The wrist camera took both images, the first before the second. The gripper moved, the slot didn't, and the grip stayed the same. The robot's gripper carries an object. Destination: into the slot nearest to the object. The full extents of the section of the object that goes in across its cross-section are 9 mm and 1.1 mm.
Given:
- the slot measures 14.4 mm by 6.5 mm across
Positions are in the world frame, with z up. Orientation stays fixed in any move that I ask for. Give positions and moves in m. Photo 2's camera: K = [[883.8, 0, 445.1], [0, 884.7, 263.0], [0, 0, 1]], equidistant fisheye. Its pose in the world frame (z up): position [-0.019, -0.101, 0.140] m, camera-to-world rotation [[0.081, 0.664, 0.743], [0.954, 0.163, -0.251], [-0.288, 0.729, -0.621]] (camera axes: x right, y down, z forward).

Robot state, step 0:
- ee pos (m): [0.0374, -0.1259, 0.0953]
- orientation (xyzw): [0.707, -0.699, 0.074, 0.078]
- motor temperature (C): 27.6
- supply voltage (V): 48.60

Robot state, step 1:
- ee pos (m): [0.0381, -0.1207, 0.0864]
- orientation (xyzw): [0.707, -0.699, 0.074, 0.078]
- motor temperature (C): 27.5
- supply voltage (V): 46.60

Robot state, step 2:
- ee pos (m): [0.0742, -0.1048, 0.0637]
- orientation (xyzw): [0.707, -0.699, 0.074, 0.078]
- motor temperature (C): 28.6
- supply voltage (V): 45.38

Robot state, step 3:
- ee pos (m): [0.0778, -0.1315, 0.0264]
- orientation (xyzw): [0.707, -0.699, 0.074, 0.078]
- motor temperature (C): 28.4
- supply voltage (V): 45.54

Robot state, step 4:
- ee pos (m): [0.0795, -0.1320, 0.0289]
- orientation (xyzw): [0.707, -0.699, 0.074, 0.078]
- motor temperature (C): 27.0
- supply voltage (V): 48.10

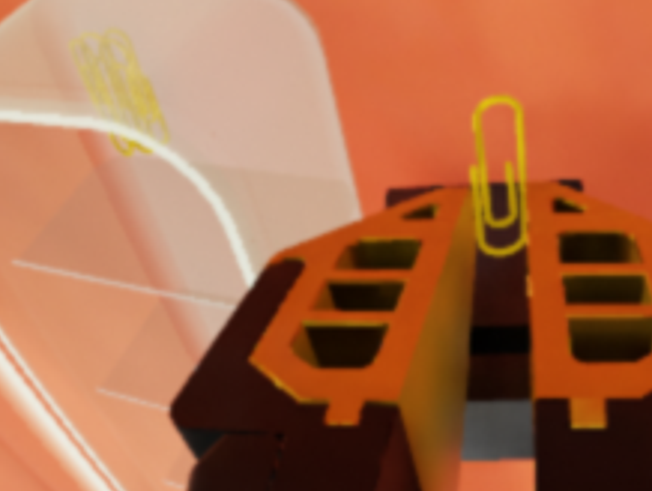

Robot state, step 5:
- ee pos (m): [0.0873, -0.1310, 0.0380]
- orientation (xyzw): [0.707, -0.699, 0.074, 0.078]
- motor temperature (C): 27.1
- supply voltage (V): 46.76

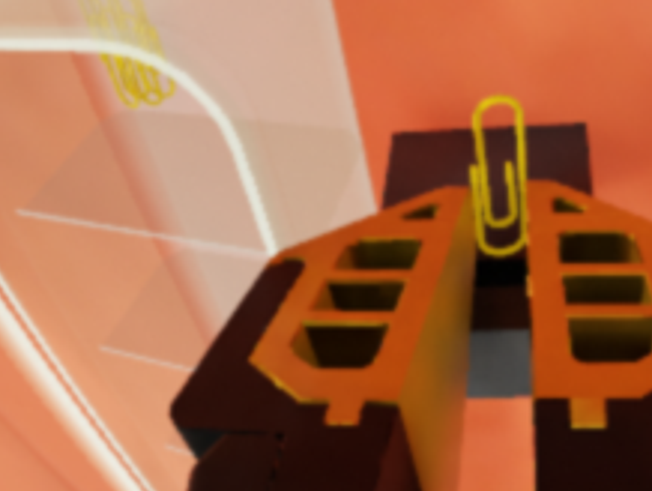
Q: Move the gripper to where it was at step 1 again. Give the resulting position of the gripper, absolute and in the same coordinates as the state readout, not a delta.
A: [0.0381, -0.1207, 0.0864]

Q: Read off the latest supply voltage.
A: 46.76 V

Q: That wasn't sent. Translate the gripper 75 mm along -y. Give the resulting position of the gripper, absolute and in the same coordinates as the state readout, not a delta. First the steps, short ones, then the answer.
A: Now at [0.0873, -0.1310, 0.0380]
Move by [0.0000, -0.0750, 0.0000]
x: 0.0873 + 0.0000 = 0.0873
y: -0.1310 - 0.0750 = -0.2060
z: 0.0380 + 0.0000 = 0.0380
Answer: [0.0873, -0.2060, 0.0380]

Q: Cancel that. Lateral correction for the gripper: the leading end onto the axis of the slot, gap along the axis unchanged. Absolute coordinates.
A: [0.0873, -0.1308, 0.0388]
